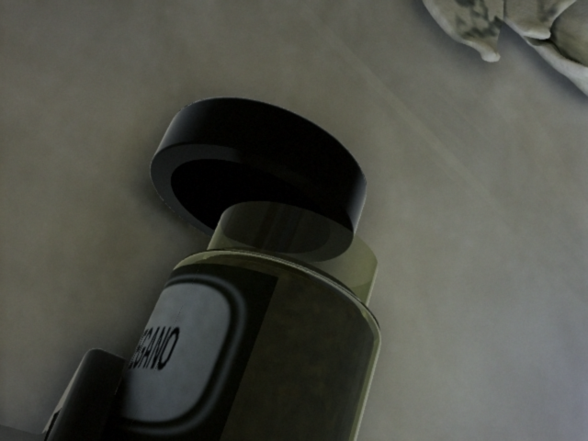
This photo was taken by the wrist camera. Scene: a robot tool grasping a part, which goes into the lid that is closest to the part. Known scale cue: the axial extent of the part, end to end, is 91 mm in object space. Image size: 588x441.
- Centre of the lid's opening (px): (249, 210)
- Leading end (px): (297, 248)
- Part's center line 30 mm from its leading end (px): (249, 384)
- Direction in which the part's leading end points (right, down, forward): [0.31, -0.83, 0.46]
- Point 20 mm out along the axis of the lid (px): (214, 296)
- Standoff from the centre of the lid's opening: 3.0 mm
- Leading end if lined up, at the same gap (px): (244, 222)
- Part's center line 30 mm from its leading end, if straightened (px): (249, 385)
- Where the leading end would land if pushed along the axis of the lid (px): (301, 235)

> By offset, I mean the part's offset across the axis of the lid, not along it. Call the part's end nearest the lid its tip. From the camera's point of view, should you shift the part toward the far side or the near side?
The near side

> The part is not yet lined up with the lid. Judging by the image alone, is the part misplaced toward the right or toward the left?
Toward the right

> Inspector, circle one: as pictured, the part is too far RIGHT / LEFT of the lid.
Right
